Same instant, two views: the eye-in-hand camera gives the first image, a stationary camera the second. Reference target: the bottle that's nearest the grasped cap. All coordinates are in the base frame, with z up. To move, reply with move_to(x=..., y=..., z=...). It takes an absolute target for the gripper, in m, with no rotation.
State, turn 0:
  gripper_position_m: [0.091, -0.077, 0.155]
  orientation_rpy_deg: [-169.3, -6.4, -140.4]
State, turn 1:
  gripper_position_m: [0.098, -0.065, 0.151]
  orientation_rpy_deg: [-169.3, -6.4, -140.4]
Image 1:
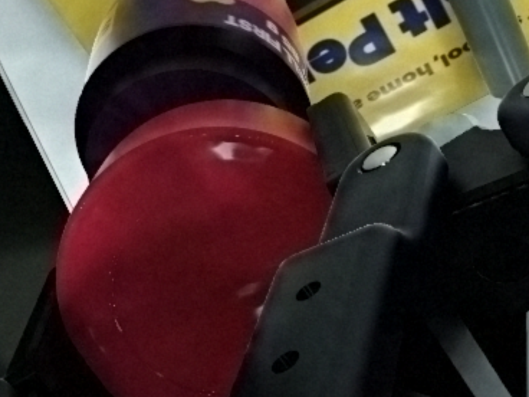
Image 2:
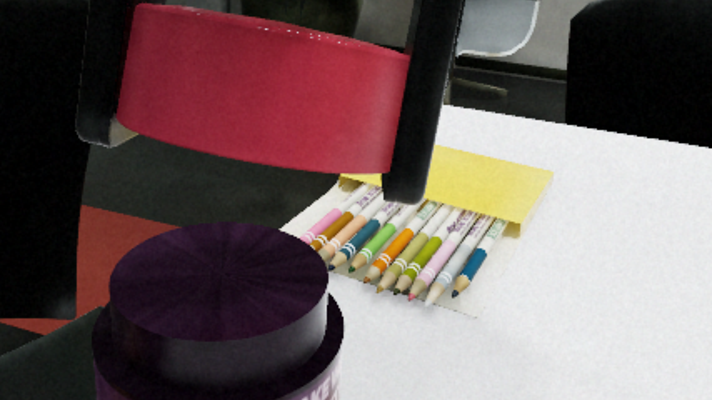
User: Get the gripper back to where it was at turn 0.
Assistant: move_to(x=0.091, y=-0.077, z=0.155)
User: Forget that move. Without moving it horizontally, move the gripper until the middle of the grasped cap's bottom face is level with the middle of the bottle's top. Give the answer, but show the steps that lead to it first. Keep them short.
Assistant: Now at [0.098, -0.065, 0.151]
Move by [0.000, 0.000, -0.029]
x: 0.098 + 0.000 = 0.098
y: -0.065 + 0.000 = -0.065
z: 0.151 - 0.029 = 0.122
Answer: move_to(x=0.098, y=-0.065, z=0.122)
